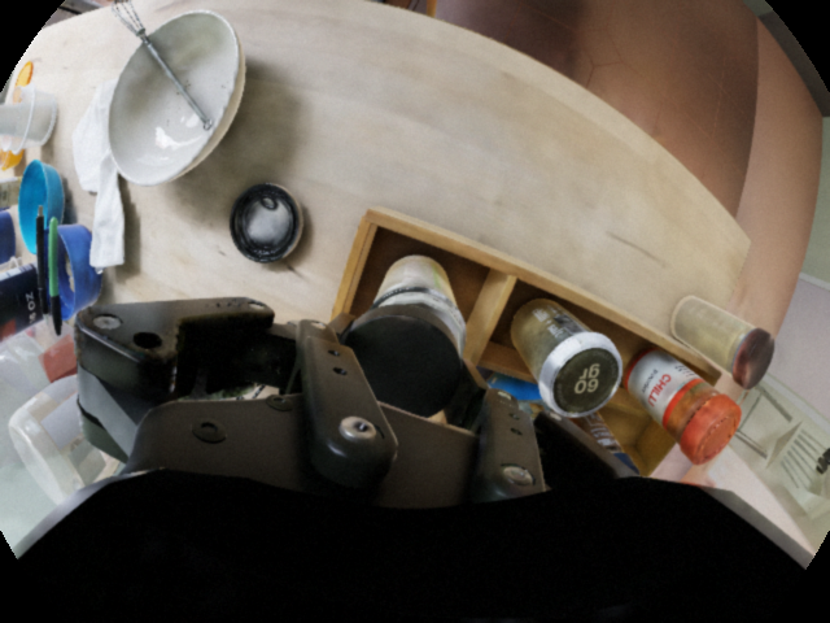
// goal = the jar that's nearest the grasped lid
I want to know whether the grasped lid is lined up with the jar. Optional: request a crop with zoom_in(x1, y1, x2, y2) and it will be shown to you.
zoom_in(280, 190, 530, 440)
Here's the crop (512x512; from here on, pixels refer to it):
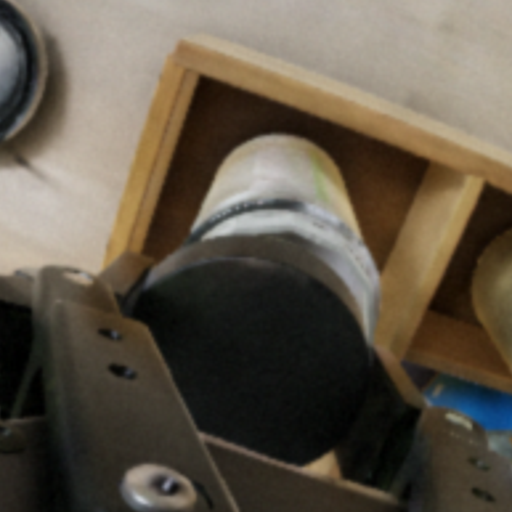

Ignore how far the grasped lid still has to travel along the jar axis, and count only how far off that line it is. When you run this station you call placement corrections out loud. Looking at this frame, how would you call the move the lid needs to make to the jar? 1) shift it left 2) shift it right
2

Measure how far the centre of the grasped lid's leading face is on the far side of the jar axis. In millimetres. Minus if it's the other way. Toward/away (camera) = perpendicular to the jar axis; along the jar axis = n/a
4

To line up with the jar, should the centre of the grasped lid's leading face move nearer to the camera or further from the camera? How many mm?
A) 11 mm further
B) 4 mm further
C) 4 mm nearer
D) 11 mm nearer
C
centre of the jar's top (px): [272, 323]
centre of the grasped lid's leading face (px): [245, 349]
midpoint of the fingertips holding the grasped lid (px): [243, 338]
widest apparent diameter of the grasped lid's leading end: 241 px
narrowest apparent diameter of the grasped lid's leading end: 211 px
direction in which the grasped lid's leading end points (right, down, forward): [0.02, -0.34, 0.94]
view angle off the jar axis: 26 degrees
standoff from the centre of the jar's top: 5 mm
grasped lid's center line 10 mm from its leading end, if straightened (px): [242, 373]
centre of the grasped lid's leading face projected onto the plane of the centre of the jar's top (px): [246, 338]
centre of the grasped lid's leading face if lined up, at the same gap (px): [272, 334]
